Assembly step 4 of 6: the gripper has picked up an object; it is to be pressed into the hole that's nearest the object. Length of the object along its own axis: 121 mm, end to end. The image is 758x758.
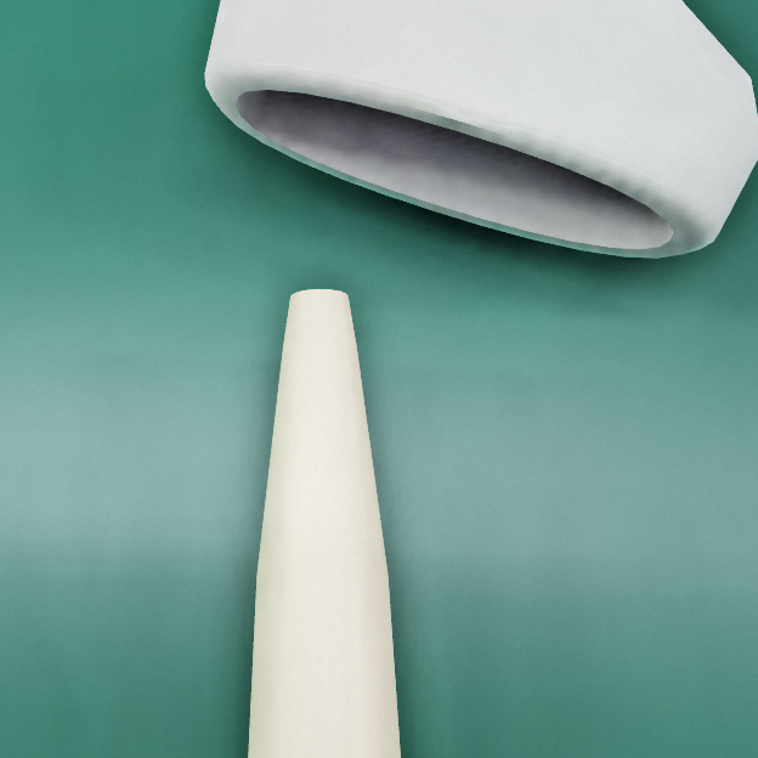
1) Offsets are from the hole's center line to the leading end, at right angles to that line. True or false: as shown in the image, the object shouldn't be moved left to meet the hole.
True

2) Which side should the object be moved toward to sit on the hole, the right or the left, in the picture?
right

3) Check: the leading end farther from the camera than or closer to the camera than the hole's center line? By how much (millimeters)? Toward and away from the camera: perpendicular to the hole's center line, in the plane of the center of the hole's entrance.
0 mm

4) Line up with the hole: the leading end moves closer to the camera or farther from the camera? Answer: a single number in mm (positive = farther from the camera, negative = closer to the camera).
0

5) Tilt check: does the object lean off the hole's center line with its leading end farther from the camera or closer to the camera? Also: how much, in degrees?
1° farther

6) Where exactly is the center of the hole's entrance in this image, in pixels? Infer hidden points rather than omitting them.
(445, 171)

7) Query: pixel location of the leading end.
(319, 296)

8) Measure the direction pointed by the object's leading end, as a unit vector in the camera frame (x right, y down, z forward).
[0.00, -0.98, 0.19]

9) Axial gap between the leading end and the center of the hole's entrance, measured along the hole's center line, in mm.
8 mm

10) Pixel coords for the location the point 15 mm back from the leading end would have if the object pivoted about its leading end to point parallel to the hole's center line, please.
(206, 599)

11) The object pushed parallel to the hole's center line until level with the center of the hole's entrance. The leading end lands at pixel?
(376, 144)
